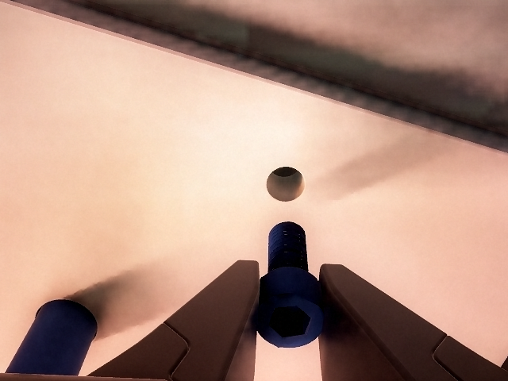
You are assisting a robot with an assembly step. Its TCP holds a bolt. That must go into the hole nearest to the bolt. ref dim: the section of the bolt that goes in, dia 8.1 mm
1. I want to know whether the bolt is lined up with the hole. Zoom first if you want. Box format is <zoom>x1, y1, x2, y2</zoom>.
<zoom>190, 140, 390, 340</zoom>
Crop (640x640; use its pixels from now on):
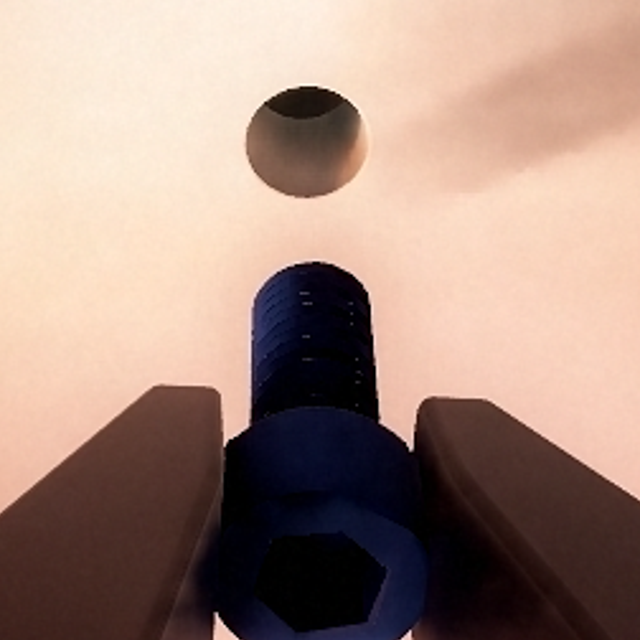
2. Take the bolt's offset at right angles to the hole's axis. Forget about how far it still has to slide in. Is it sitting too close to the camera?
No
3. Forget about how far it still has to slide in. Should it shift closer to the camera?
Yes
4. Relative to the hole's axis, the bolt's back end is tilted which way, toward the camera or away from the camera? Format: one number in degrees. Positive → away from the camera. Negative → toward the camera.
1
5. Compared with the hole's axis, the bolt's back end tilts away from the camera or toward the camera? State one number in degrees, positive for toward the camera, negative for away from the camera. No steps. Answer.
-1
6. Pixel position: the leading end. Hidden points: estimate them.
(311, 307)
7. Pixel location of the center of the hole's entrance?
(307, 143)
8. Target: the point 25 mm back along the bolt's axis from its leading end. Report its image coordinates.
(318, 543)
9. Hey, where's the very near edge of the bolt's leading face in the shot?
(308, 256)
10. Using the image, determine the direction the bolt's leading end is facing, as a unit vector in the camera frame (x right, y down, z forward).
[0.03, -0.46, 0.89]
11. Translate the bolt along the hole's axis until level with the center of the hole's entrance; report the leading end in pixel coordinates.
(305, 208)
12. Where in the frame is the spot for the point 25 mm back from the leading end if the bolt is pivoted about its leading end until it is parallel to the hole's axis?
(324, 535)
